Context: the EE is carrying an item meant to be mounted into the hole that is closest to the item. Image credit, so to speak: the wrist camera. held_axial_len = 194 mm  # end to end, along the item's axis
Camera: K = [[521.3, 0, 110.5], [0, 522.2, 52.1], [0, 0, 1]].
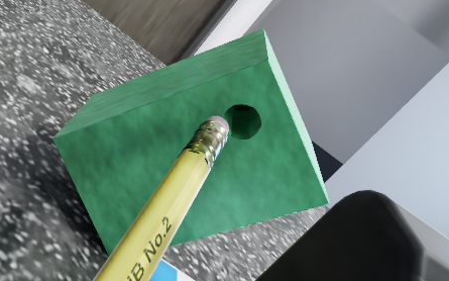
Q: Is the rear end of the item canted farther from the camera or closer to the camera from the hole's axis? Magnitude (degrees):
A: 6° farther
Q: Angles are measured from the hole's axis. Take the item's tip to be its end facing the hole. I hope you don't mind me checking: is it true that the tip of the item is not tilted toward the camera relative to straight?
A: No
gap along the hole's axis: 4 mm
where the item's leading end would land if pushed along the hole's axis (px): (218, 120)
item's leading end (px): (217, 126)
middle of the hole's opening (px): (241, 122)
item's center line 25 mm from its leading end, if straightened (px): (210, 169)
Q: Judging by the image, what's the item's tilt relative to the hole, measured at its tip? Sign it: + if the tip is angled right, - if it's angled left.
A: 11°
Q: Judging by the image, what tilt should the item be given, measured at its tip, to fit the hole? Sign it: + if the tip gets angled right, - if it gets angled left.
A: -11°
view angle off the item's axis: 30°
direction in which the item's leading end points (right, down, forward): [0.44, -0.30, 0.85]
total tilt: 13°
